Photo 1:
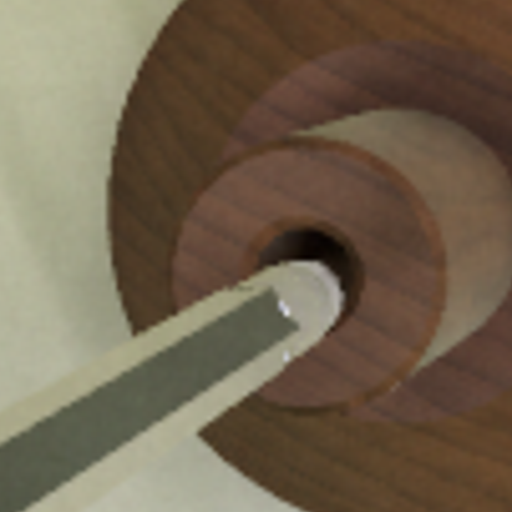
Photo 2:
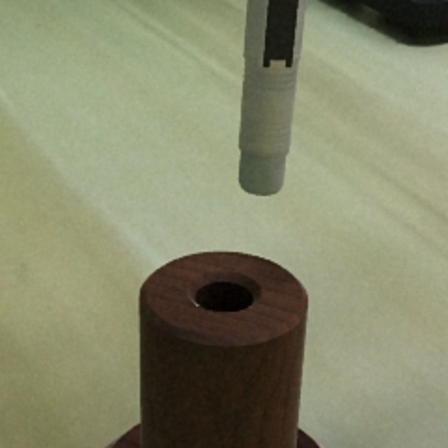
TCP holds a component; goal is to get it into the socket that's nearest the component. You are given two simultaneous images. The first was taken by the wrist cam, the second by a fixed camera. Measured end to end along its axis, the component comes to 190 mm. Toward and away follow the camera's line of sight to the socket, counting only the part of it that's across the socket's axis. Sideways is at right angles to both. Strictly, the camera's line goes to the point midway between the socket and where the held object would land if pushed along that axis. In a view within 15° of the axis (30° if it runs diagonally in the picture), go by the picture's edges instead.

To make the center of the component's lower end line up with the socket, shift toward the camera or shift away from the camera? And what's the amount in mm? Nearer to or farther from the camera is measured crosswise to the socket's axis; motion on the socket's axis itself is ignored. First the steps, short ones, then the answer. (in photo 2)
Photo 2: leading end at (260, 187), socket at (224, 291)
Photo 1: leading end at (305, 297), socket at (301, 278)
Let g be the gap along the axis, d the offset away from photo 2's camera, and s the offset to the right in photo 2
s ≈ 4.7 mm
In photo 2 it looks 15.2 mm out along the axis: 0.84 g + 0.54 d - 0.01 s = 15.2
In photo 1 it looks 1.6 mm across the axis (down is positive): -0.84 d + 0.55 s = 1.6
Solving: g = 17.4 mm, d = 1.2 mm
Answer: toward, 1.2 mm
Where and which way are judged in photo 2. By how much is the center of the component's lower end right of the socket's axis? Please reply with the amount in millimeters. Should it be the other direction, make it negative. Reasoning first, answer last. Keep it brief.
Leading end at (260, 187), socket at (224, 291)
Gap along the axis ≈ 17.4 mm
Pushed straight in, it lands at (255, 288)
Its miss has a component of 30.5 px right
Scale that way ≈ 6.52 px/mm
Offset = 30.5 / 6.52 = 4.7 mm
Answer: 4.7
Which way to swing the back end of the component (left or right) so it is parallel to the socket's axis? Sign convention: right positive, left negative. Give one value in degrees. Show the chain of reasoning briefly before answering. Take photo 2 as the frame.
Leading end at (260, 187)
20 mm back along its center line: (272, 57)
If it were straight, that would be at (267, 56)
The difference has a component of 4.5 px right
At about 7.36 px/mm, that's 4.5 / 7.36 = 0.6 mm
Its back end leans asin(0.6 / 20) = 2° that way, so its leading end points left
Answer: -2
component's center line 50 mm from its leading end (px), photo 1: (146, 395)
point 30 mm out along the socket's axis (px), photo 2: (231, 109)
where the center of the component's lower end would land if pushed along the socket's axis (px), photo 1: (353, 272)
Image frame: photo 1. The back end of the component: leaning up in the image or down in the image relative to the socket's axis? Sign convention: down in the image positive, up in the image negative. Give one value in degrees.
1
